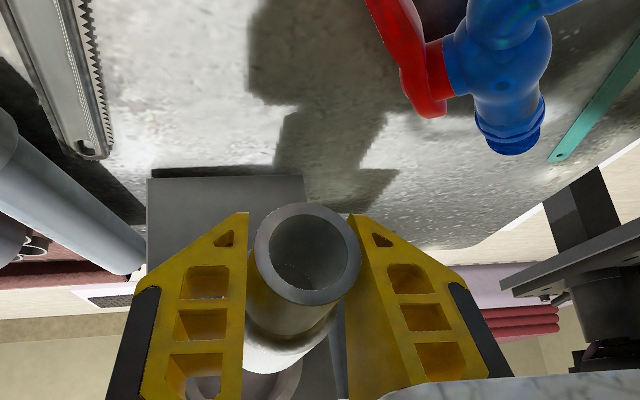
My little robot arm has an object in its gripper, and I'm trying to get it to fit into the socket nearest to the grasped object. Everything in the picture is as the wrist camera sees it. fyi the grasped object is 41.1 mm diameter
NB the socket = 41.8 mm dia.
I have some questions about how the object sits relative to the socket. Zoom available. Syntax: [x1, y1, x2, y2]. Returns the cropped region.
[140, 180, 360, 400]
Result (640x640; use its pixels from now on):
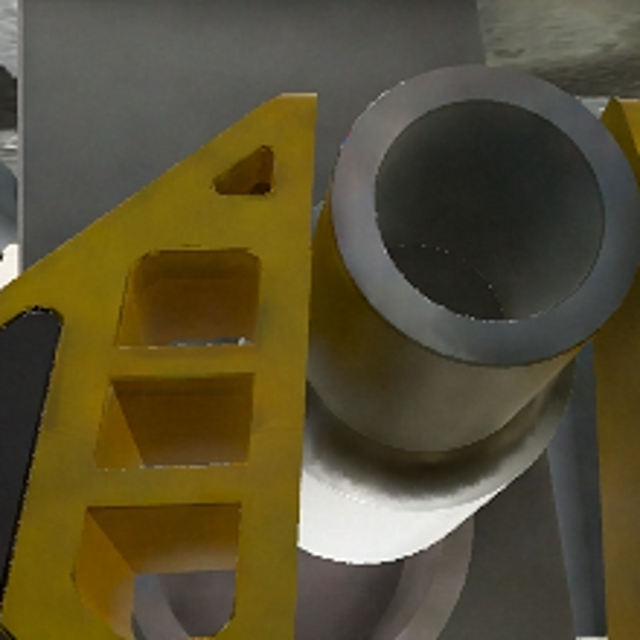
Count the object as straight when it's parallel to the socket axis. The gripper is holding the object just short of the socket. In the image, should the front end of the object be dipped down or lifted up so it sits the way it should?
up
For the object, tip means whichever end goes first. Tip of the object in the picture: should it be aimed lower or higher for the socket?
higher
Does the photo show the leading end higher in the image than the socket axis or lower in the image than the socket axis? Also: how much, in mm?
14.8 mm higher
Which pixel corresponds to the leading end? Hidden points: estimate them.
[366, 417]
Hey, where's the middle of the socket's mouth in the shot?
[302, 522]
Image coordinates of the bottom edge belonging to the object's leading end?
[360, 563]
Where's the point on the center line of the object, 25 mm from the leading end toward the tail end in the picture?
[392, 373]
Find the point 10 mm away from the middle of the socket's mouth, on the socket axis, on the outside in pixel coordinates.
[309, 516]
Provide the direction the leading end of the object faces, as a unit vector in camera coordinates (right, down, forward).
[-0.24, 0.48, 0.84]
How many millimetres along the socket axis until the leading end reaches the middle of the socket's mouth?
Unclear from nearly end-on: roughly 0 to 15 mm. A look from the side would settle it.
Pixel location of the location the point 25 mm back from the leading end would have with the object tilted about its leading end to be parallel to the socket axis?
[391, 387]
